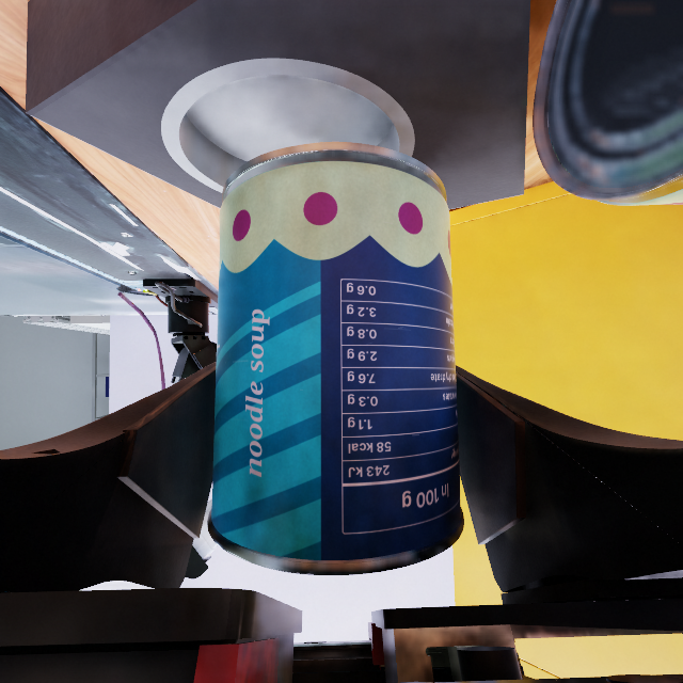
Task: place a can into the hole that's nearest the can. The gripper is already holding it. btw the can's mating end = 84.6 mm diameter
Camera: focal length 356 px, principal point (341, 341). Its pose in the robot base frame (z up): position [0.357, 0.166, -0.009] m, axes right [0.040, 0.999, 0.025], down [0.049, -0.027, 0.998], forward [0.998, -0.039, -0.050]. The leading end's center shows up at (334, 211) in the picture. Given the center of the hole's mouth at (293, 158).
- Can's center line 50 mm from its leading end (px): (335, 339)
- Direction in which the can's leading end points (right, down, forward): [0.00, -0.99, 0.10]
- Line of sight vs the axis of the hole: 60 degrees
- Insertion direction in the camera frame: [-0.02, -1.00, 0.05]
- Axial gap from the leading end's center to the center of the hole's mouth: 25.4 mm
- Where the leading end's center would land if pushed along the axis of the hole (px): (333, 148)
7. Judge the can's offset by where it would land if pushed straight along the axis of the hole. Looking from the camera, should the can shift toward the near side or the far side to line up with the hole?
Far side
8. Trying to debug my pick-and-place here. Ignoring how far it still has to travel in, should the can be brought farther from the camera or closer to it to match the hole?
Farther
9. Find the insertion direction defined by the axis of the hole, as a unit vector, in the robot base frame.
[0.00, 0.00, -1.00]
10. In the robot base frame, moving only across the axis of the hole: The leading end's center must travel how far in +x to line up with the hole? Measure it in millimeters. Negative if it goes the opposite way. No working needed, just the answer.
+5.5
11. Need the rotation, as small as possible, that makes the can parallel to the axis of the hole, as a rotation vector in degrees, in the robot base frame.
[-1, 3, 0]
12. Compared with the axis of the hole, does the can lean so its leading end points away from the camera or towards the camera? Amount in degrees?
Away, 3 degrees
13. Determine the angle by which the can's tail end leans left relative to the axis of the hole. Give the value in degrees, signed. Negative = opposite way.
+1
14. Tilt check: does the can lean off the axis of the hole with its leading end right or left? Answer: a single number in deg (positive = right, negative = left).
+1
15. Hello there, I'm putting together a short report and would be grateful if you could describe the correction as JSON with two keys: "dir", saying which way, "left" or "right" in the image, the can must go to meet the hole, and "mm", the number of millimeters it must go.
{"dir": "left", "mm": 16.0}
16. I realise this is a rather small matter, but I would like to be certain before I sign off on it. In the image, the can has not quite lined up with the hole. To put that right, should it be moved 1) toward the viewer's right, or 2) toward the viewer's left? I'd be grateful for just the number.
2
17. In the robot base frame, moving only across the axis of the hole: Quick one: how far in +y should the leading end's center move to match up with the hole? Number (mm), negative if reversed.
-16.7
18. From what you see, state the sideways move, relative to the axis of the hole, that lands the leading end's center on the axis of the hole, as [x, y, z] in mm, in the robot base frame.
[5.5, -16.7, 0.0]
